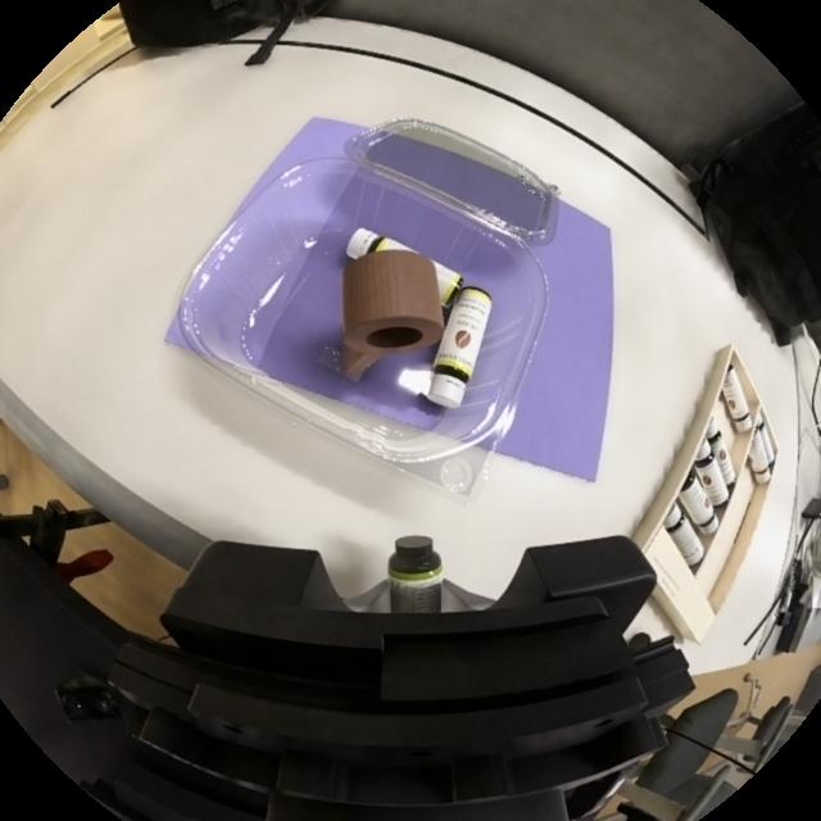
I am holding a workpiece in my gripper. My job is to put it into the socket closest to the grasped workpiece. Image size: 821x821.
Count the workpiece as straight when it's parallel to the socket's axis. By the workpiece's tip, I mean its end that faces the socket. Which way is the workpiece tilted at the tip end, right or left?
Right

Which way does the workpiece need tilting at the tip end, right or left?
Left

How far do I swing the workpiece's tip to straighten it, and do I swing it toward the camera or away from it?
6°, away from the camera

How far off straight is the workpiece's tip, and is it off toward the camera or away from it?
6°, toward the camera

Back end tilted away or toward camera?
away
